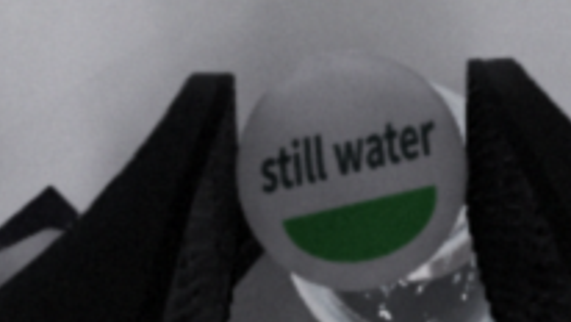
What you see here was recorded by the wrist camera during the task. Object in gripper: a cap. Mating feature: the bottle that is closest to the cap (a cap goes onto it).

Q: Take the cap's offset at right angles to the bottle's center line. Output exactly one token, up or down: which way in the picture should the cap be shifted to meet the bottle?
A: up

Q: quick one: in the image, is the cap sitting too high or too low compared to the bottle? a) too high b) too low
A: b

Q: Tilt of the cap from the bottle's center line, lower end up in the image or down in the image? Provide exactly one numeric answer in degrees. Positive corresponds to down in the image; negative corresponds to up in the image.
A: -15.7

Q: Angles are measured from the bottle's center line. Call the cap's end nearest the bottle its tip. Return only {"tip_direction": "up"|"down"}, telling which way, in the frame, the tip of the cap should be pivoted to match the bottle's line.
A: {"tip_direction": "down"}

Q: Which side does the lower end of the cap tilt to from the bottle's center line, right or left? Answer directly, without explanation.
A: left

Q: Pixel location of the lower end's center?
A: (349, 160)

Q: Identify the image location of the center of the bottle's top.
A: (404, 158)

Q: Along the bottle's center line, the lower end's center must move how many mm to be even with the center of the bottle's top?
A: Hard to tell when looking along the axis: roughly 0 to 15 mm. A look from the side would help.

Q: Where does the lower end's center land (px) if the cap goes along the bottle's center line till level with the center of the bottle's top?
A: (352, 166)

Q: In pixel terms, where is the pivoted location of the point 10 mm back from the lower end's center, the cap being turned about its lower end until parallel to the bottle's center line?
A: (344, 146)

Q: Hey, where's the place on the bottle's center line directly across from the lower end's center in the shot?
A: (404, 151)
